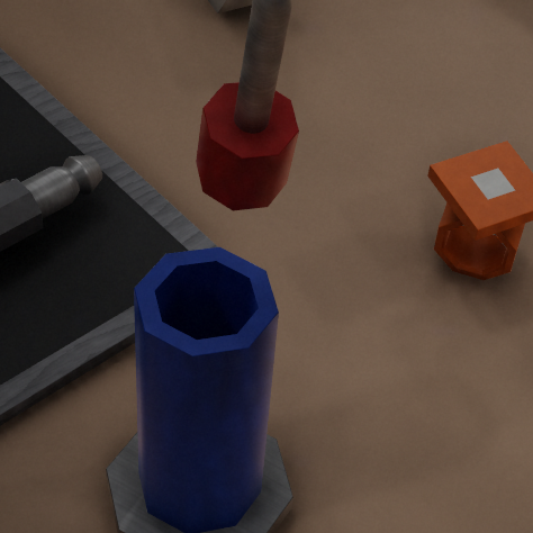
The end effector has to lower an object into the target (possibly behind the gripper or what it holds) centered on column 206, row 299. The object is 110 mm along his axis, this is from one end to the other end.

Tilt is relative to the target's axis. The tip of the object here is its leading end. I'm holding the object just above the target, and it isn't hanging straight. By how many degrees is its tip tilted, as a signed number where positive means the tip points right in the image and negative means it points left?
-3°

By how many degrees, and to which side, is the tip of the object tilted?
3° to the left

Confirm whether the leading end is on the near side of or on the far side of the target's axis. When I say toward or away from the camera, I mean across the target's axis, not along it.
far side

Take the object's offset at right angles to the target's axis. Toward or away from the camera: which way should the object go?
Toward the camera

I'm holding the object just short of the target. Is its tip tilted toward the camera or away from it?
Away from the camera.

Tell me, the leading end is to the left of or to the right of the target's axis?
right

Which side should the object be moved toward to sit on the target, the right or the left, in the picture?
left
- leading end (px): (241, 173)
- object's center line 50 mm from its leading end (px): (267, 31)
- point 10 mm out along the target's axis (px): (207, 271)
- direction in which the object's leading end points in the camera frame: [-0.26, 0.41, 0.87]
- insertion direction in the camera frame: [-0.19, 0.59, 0.78]
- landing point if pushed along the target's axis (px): (236, 265)
